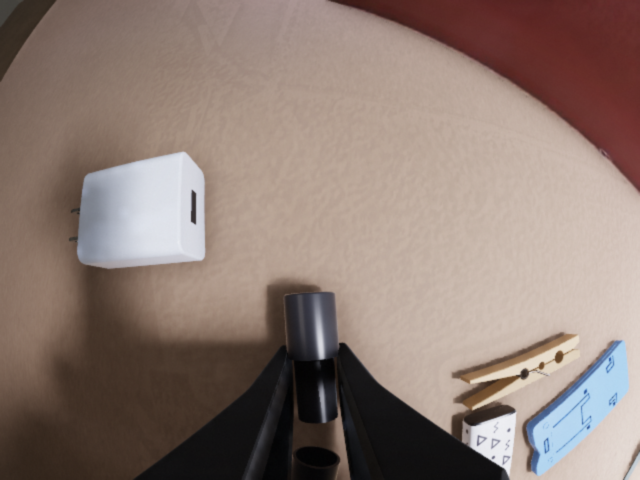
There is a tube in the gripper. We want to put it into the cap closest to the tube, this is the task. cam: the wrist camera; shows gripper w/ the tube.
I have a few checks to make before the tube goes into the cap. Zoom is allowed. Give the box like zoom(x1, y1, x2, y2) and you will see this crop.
zoom(130, 200, 410, 480)
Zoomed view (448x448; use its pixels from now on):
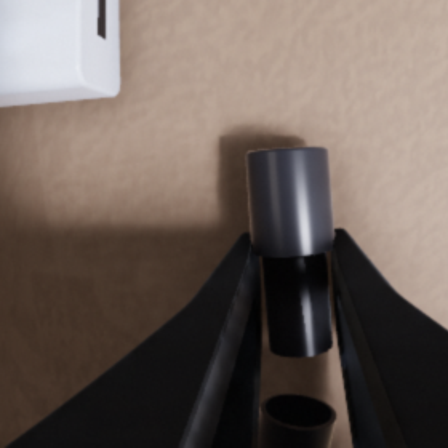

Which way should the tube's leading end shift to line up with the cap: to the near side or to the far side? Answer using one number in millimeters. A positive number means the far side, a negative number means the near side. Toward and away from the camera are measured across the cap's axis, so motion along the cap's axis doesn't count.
2.7

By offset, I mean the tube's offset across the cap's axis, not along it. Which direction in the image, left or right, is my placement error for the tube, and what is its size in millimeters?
Left, 2.0 mm

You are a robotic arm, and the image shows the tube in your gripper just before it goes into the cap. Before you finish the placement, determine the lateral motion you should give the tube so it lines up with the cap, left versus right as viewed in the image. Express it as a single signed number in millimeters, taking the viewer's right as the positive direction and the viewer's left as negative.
+2.0 mm

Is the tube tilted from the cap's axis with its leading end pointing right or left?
right
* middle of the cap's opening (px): (298, 410)
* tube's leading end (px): (301, 346)
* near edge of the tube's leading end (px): (298, 357)
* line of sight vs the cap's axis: 60.0°
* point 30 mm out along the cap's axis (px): (319, 294)
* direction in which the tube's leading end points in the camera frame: [0.07, 0.97, -0.22]
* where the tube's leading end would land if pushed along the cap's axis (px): (289, 414)
